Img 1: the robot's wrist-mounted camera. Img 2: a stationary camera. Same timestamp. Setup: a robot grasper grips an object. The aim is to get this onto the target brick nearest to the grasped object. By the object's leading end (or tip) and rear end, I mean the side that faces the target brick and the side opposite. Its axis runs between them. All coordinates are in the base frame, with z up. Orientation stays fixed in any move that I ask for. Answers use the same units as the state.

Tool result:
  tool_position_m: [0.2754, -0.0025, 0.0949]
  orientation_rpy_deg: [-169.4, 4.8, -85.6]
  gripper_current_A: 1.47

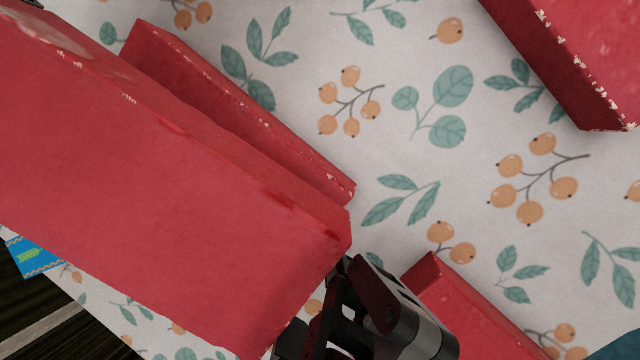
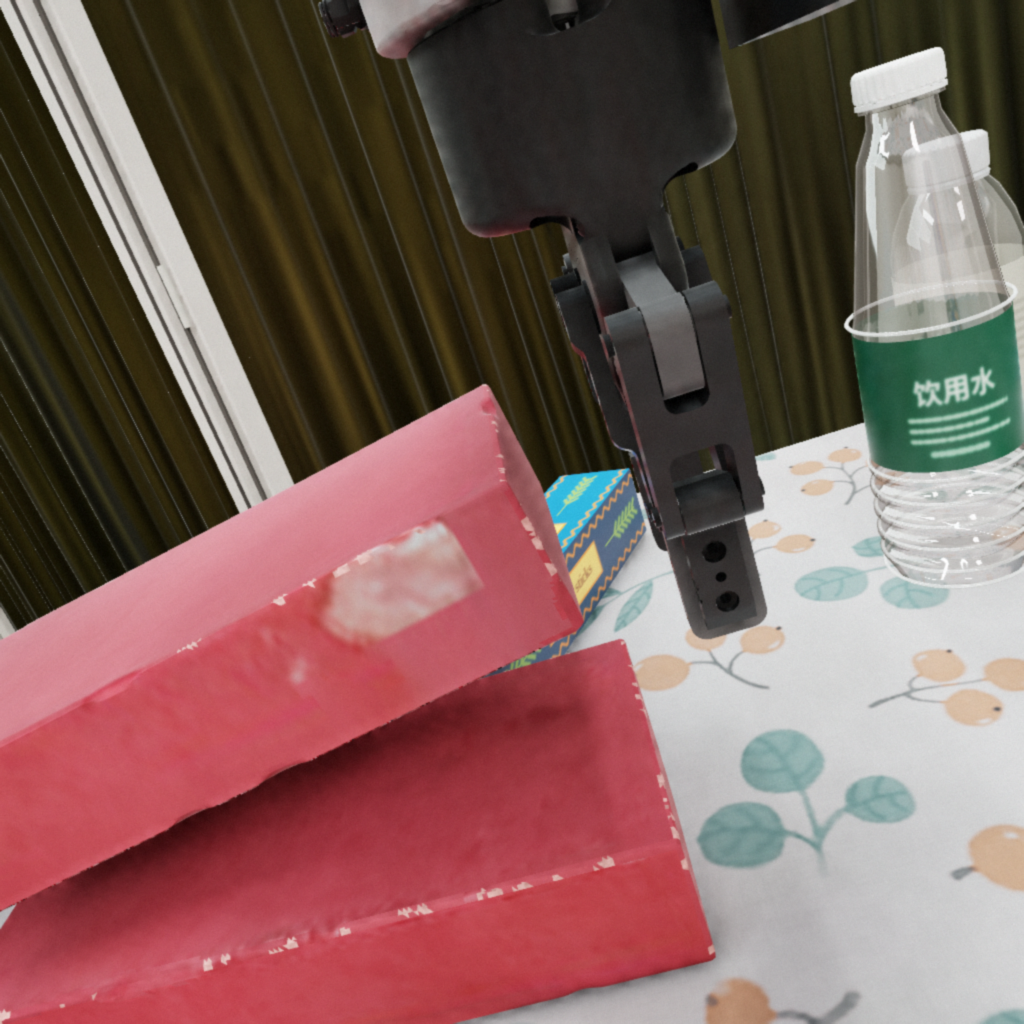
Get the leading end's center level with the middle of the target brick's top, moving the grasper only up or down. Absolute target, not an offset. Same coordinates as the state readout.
[0.2754, -0.0025, 0.0510]

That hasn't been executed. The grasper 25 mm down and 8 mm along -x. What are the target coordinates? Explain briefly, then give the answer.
Now at [0.2754, -0.0025, 0.0949]
Move by [-0.0080, 0.0000, -0.0250]
x: 0.2754 - 0.0080 = 0.2674
y: -0.0025 + 0.0000 = -0.0025
z: 0.0949 - 0.0250 = 0.0699
Answer: [0.2674, -0.0025, 0.0699]
